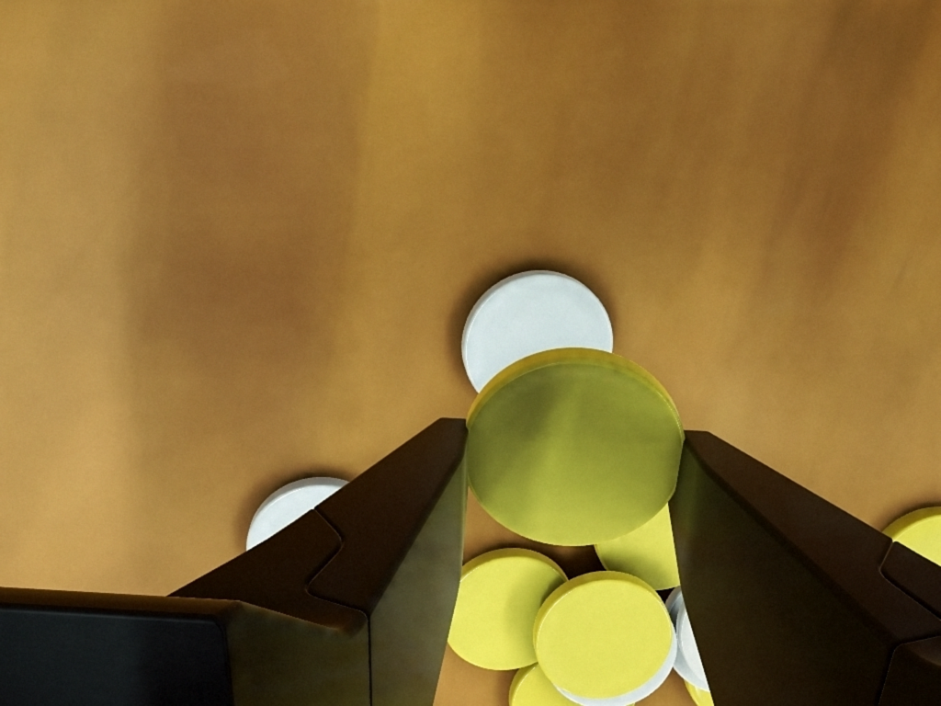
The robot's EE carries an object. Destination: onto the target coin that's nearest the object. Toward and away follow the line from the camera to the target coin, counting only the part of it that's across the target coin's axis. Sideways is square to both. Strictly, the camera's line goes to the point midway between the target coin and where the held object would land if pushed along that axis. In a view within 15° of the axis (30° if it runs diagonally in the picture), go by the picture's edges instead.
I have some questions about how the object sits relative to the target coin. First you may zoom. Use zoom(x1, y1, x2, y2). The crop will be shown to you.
zoom(270, 120, 770, 620)
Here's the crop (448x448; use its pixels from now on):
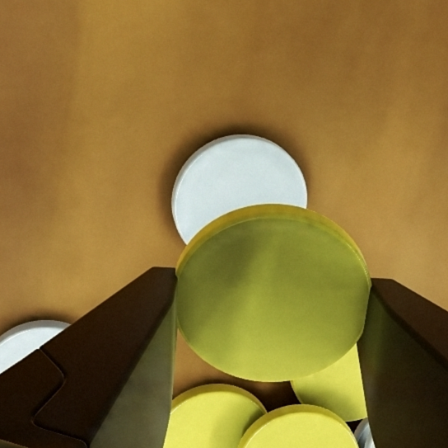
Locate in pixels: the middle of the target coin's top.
(241, 205)
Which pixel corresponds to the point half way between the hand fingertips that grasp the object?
(261, 306)
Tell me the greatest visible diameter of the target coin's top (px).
137 px
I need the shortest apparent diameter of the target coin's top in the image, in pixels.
126 px
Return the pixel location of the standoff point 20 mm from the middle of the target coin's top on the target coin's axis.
(263, 240)
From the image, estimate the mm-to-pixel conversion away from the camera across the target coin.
4.5
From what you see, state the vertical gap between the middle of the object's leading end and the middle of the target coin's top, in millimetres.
45.9 mm
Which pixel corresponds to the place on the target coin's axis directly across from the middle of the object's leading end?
(303, 304)
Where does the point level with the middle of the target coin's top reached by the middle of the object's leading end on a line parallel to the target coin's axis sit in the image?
(216, 193)
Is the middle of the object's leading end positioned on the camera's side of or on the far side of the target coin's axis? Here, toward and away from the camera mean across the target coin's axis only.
camera's side
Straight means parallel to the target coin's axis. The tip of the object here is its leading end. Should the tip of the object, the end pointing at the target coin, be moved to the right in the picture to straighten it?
No
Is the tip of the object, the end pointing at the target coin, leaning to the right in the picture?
Yes
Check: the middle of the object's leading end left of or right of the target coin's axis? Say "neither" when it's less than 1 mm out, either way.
left
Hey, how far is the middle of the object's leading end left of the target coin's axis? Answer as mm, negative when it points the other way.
3.2
